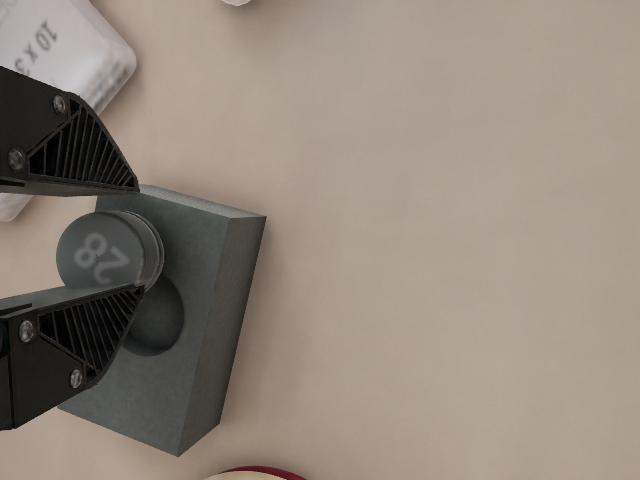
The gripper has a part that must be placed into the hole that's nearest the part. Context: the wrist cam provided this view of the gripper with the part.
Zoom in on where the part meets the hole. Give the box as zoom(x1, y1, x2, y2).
zoom(0, 30, 350, 380)
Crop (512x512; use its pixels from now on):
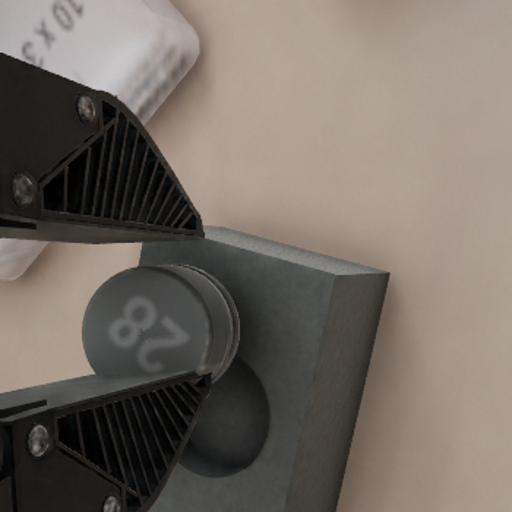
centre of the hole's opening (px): (210, 412)
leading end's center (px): (177, 329)
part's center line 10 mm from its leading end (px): (159, 331)
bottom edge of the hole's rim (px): (225, 477)
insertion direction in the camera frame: [0.27, -0.06, 0.96]
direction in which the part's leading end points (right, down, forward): [0.07, -0.03, 1.00]
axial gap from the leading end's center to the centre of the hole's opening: 8.5 mm
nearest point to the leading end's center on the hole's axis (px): (190, 419)
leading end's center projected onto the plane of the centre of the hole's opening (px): (198, 326)

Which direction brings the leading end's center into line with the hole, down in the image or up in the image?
down

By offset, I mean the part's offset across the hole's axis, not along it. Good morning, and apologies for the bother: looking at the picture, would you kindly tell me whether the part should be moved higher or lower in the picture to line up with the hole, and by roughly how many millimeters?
Lower, by 21.5 mm

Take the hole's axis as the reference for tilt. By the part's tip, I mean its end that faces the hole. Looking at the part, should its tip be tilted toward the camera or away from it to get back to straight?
toward

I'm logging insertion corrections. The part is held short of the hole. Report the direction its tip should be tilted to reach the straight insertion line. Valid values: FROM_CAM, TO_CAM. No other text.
TO_CAM
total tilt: 12°
